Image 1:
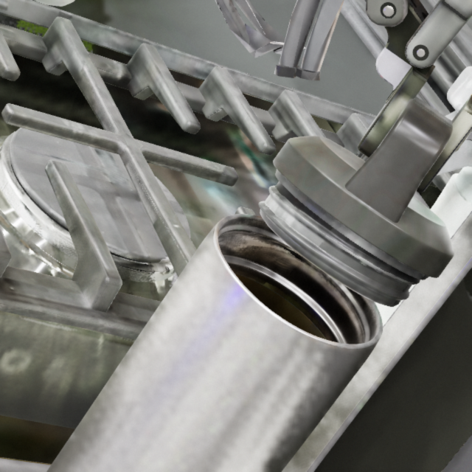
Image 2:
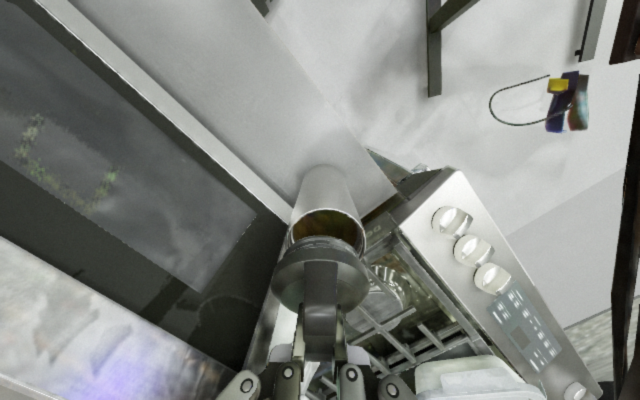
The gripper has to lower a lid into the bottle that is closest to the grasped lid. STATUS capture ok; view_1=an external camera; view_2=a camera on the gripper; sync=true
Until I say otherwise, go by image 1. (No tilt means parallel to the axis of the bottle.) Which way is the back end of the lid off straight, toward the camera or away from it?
Away from the camera, by 15.7°.

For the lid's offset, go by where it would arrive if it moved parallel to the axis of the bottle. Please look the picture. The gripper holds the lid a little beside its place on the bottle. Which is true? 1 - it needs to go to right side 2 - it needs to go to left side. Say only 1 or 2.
2

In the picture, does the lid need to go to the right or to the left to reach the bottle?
It needs to go to the left.

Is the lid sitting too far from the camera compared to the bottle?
Yes

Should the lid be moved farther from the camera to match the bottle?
No
